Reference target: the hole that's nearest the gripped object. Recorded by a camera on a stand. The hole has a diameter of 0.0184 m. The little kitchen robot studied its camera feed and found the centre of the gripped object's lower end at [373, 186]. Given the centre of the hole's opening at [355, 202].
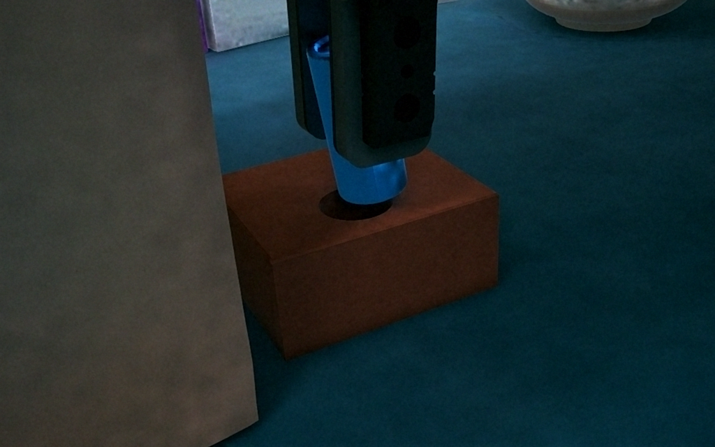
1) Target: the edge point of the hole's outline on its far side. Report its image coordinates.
[355, 186]

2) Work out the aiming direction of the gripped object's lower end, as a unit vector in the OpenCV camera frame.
[0.18, 0.82, 0.54]

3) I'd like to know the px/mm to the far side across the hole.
1.8

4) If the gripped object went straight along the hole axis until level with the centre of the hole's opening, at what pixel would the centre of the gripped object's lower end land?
[373, 195]

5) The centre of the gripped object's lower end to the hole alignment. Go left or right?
Left

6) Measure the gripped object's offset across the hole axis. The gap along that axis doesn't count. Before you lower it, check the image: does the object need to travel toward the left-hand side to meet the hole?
Yes

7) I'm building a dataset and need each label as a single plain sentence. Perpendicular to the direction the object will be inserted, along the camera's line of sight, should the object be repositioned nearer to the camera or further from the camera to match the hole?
It should be repositioned nearer to the camera.

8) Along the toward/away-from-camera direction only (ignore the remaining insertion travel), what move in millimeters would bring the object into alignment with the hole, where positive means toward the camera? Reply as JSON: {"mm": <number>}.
{"mm": 3}

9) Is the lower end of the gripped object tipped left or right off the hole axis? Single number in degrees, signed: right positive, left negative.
7

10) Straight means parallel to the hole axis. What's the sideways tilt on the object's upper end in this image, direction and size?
Left, 7°

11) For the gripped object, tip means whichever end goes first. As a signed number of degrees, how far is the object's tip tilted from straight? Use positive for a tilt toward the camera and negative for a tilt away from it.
-4°

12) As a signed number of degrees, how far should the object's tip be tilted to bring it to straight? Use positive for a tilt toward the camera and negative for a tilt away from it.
+4°
